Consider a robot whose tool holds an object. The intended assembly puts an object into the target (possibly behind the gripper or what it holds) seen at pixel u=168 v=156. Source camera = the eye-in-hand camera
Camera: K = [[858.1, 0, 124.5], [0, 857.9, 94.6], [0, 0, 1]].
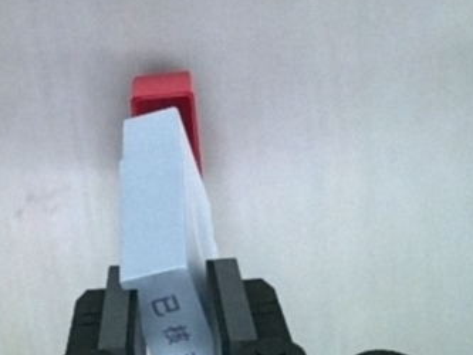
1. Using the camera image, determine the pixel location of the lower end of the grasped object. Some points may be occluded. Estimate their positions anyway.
(167, 164)

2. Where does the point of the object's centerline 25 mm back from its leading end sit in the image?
(170, 221)

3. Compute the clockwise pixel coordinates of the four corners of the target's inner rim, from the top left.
(133, 100), (190, 94), (202, 211), (147, 216)

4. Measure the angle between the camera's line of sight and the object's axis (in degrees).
35

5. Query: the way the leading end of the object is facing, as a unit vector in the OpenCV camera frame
[0.02, -0.50, 0.87]

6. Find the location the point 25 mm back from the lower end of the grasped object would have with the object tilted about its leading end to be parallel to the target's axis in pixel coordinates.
(168, 201)

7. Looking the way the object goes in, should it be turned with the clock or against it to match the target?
With it

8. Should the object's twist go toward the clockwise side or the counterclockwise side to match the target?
clockwise

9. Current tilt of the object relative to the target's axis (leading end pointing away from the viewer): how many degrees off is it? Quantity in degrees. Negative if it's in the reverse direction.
-13

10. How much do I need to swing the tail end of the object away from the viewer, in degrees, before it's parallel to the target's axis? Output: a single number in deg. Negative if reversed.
-13

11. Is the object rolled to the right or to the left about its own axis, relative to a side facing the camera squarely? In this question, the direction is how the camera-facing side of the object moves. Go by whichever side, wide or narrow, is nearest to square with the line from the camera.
left

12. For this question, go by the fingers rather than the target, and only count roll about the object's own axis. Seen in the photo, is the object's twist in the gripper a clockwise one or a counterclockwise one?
It's a counterclockwise twist.

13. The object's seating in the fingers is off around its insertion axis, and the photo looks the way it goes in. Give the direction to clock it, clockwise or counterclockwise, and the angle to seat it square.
clockwise, 13°

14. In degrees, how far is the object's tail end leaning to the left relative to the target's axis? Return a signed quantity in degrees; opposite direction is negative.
-1
